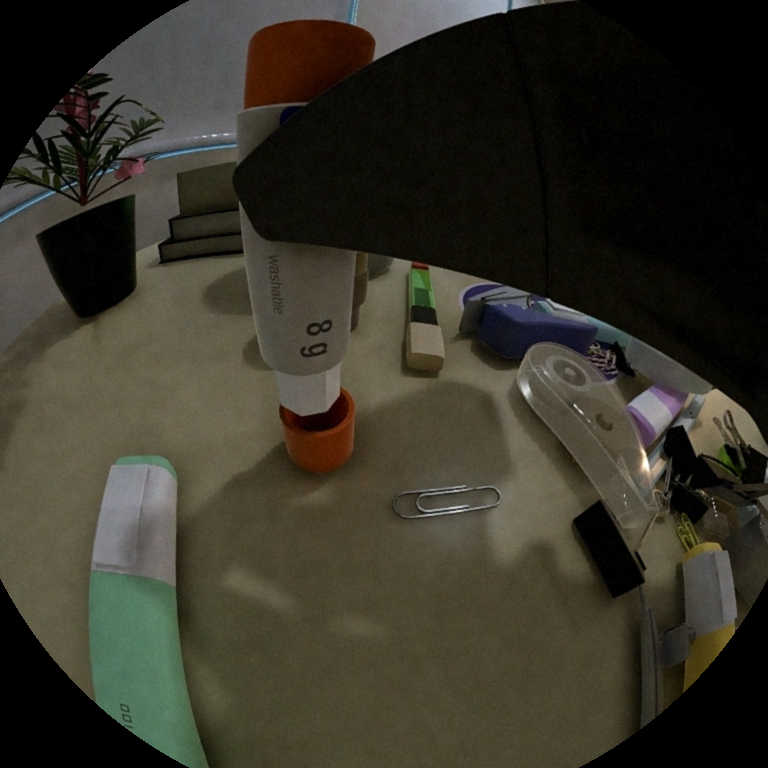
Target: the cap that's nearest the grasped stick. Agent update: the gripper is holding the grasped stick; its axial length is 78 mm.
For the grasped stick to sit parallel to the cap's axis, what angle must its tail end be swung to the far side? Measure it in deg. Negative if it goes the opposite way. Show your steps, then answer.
Lower end at (308, 390)
50 mm back along its center line: (300, 193)
If it were straight, that would be at (301, 189)
The difference has a component of 2.6 px to the near side
At about 0.47 px/mm, that's 2.6 / 0.47 = 5.5 mm
Its tail end leans asin(5.5 / 50) = 6° that way, so its lower end points to the far side
Final answer: 6
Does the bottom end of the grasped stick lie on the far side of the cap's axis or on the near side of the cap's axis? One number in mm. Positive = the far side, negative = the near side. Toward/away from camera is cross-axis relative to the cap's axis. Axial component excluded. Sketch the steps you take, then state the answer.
Lower end at (308, 390), cap at (316, 406)
Gap along the axis ≈ 5.7 mm
Pushed straight in, it lands at (310, 405)
Its miss has a component of 1.6 px to the far side
Scale that way ≈ 2.57 px/mm
Offset = 1.6 / 2.57 = 0.6 mm
Final answer: 0.6
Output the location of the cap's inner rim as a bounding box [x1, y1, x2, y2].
[284, 384, 349, 432]
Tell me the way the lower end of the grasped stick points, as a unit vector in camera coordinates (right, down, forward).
[-0.13, 0.66, 0.74]
